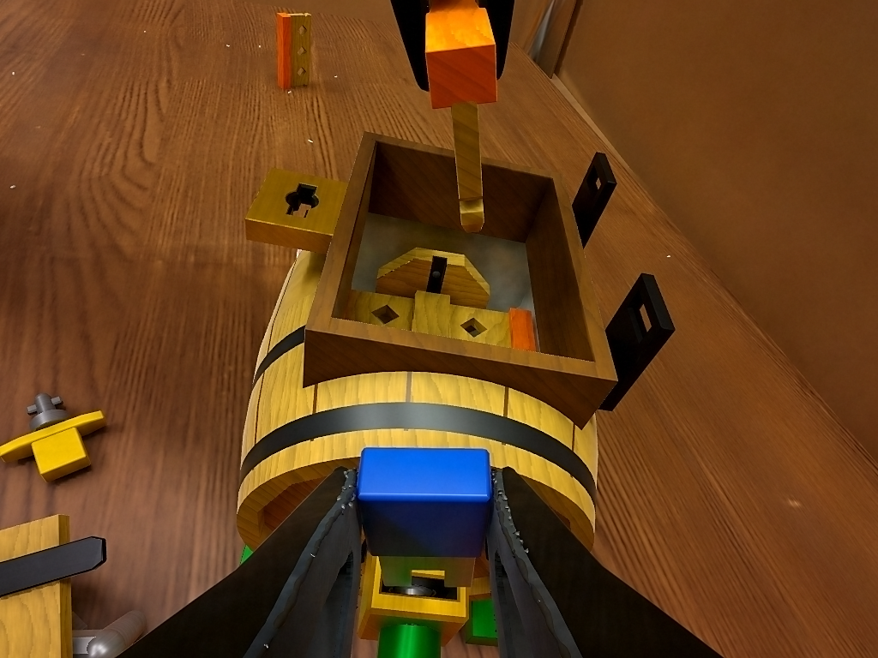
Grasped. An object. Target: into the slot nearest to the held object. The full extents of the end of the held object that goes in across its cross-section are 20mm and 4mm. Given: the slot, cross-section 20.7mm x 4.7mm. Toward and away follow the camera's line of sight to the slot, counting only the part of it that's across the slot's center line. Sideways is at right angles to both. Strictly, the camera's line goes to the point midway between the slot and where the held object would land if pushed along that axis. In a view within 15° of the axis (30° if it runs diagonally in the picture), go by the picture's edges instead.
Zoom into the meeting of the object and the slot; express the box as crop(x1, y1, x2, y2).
crop(330, 338, 650, 658)
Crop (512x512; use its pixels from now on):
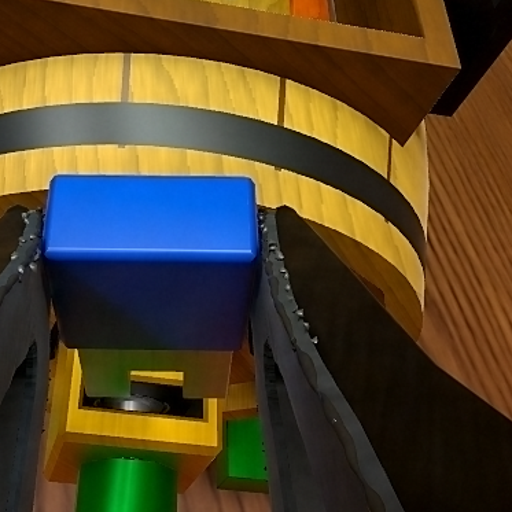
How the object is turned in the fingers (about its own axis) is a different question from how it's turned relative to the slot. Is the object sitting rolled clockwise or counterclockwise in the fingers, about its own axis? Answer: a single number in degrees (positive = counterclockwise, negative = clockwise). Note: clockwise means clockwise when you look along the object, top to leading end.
-1
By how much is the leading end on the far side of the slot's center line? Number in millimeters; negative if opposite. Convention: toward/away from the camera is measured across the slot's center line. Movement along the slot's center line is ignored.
-7.0
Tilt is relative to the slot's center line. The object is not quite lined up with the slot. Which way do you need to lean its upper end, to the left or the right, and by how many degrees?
To the right, 11°
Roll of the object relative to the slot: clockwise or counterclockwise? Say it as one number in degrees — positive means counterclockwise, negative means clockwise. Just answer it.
1
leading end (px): (157, 390)
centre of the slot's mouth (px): (144, 395)
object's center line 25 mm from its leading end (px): (154, 318)
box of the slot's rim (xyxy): [81, 372, 205, 419]
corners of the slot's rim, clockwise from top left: (84, 372), (205, 385), (205, 419), (81, 406)
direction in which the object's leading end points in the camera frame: [0.00, 0.71, 0.71]
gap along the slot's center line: 23.5 mm
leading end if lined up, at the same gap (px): (172, 344)
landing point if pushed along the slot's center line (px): (129, 437)
